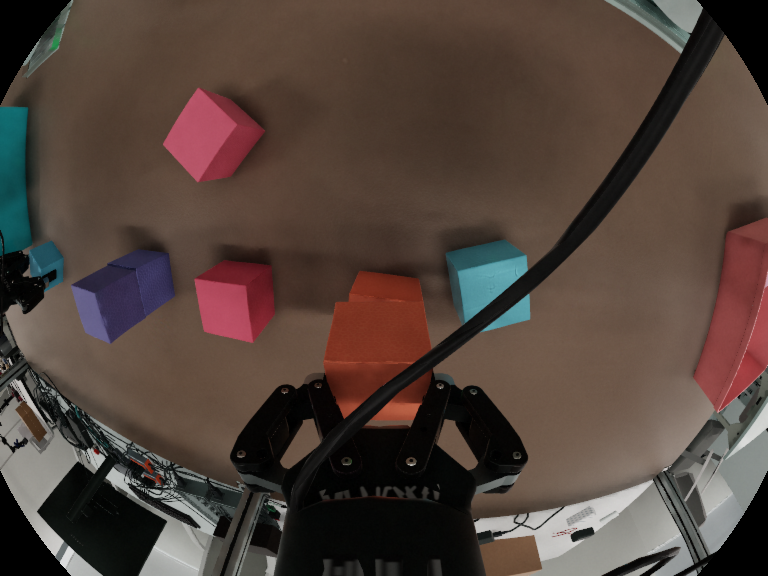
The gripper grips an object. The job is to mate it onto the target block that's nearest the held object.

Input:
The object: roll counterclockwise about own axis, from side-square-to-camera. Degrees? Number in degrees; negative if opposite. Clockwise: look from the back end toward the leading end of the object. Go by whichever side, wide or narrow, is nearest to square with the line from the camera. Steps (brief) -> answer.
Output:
Across its leading end, its midline runs from (338, 333) to (420, 332)
Square to the camera, that would run from (338, 332) to (420, 332)
So it's rolled about 0°
Answer: 0

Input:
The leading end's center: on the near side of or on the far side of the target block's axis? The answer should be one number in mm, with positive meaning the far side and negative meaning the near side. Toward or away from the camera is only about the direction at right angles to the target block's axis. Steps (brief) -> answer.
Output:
Leading end at (379, 333), target block at (382, 332)
Gap along the axis ≈ 22.3 mm
Pushed straight on, it lands at (381, 318)
Its miss has a component of 13.6 px to the near side
Scale that way ≈ 1.04 px/mm
Offset = 13.6 / 1.04 = 13.1 mm
Answer: -13.1

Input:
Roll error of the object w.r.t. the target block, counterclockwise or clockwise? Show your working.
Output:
Across its leading end, its midline runs from (338, 333) to (420, 332)
Matched to the target block, that would run from (338, 329) to (420, 335)
So it's rolled about 6° counterclockwise
Answer: counterclockwise

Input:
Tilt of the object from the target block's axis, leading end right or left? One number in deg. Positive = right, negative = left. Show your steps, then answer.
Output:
Leading end at (379, 333)
50 mm back along its center line: (379, 385)
If it were straight, that would be at (374, 376)
The difference has a component of 6.3 px right
At about 1.63 px/mm, that's 6.3 / 1.63 = 3.9 mm
Its back end leans asin(3.9 / 50) = 4° that way, so its leading end points left
Answer: -4

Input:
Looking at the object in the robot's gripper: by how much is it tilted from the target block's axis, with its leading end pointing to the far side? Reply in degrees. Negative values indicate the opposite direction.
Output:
-10

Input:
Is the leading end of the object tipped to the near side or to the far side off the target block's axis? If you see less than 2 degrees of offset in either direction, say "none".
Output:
near side
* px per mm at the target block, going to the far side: 1.0
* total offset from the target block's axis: 13.2 mm
